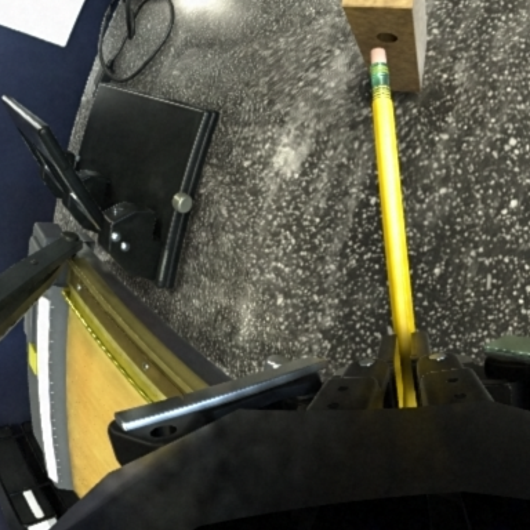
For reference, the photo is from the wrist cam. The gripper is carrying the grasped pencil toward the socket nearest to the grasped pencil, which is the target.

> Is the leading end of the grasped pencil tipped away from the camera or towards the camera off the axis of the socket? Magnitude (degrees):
away, 5°
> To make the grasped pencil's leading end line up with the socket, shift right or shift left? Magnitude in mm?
right, 3.0 mm
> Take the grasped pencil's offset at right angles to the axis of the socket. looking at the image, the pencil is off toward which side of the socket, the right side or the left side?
the left side
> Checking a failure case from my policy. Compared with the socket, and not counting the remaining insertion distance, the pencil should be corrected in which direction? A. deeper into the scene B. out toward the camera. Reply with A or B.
B
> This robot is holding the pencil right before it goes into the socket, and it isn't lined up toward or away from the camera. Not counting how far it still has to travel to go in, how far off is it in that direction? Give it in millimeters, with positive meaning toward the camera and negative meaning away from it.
-2.4 mm
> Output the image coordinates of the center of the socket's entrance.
[386, 37]
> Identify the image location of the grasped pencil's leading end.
[377, 50]
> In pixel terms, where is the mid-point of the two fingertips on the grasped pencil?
[408, 359]
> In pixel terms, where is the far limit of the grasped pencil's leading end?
[377, 54]
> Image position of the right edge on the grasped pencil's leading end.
[385, 50]
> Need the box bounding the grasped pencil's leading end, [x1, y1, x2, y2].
[370, 47, 385, 54]
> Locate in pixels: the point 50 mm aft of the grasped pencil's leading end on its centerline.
[387, 162]
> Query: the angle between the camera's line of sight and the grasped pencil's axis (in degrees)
60°
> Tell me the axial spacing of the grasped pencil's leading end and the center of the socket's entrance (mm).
5.7 mm
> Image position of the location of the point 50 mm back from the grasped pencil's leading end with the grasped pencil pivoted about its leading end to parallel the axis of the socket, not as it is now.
[362, 164]
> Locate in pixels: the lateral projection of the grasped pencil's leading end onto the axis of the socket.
[385, 49]
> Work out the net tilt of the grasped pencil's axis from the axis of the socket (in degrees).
12°
